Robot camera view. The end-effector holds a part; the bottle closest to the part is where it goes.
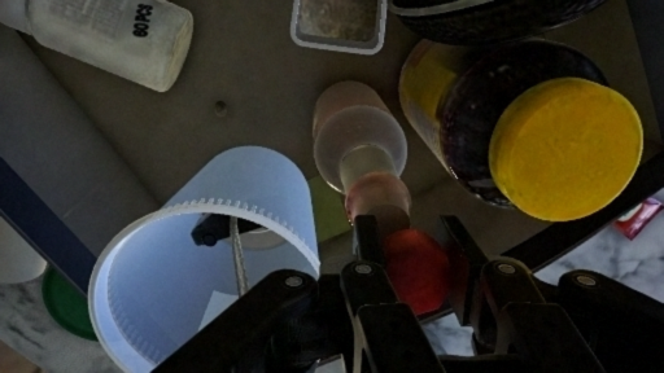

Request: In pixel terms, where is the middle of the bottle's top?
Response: (385, 227)
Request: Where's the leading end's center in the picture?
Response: (407, 261)
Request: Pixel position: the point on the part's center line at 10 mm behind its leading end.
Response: (413, 275)
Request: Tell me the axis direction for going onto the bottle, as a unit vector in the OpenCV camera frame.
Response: [-0.04, -0.37, 0.93]
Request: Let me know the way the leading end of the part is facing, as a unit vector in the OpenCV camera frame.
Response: [-0.03, -0.29, 0.96]
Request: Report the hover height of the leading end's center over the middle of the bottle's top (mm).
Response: 10 mm
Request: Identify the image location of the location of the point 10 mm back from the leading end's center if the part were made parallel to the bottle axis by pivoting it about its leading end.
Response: (413, 277)
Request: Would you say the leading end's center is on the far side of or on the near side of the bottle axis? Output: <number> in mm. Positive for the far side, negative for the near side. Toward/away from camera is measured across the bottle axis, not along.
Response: 10
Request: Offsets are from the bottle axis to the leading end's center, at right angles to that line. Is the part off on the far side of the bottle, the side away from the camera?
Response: Yes
